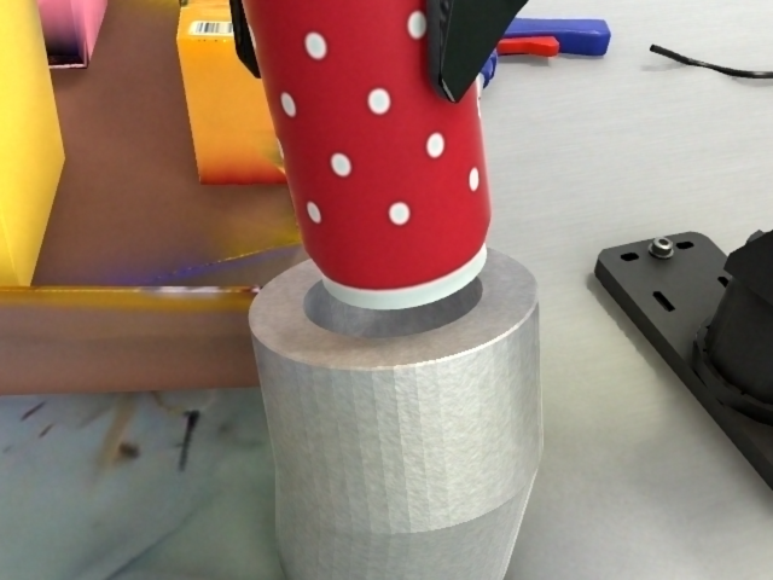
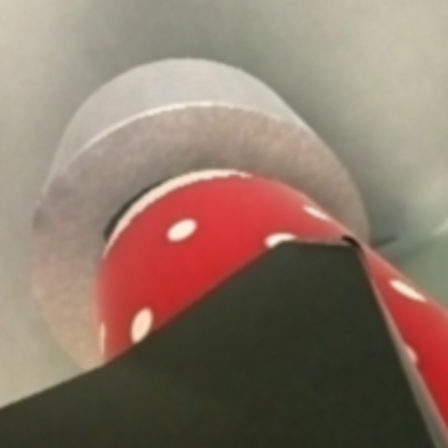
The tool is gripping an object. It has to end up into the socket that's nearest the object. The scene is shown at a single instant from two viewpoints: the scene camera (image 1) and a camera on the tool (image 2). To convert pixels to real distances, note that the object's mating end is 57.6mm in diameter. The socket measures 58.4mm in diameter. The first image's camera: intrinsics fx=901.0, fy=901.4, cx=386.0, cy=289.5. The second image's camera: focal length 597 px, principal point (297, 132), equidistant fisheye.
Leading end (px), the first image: (403, 262)
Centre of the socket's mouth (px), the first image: (392, 293)
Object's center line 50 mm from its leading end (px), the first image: (376, 110)
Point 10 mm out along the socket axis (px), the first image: (389, 265)
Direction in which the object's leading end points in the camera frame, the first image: [0.17, 0.83, 0.53]
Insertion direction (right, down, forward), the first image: [0.10, 0.90, 0.43]
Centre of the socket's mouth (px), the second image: (204, 274)
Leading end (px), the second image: (209, 273)
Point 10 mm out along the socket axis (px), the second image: (209, 295)
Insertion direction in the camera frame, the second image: [-0.26, -0.29, 0.92]
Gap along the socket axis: 14.0 mm
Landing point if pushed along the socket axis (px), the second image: (202, 246)
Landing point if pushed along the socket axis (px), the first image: (407, 302)
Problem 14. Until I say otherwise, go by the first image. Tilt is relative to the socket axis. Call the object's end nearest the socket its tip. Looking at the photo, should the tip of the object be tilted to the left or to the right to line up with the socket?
To the left.
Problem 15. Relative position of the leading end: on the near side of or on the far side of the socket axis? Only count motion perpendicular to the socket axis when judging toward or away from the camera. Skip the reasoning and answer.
Near side
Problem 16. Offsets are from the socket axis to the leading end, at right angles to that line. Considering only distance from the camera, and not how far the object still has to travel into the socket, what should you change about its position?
Move it farther from the camera
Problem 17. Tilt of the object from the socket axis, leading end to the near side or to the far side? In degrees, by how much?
Far side, 7°
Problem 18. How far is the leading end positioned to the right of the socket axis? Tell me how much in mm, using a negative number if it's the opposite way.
4.6
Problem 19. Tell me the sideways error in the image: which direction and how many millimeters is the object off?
Right, 4.6 mm
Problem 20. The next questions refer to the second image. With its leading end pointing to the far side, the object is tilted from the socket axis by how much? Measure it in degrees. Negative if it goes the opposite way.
2
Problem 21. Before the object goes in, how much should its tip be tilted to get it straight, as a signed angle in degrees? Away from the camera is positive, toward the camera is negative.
-2°
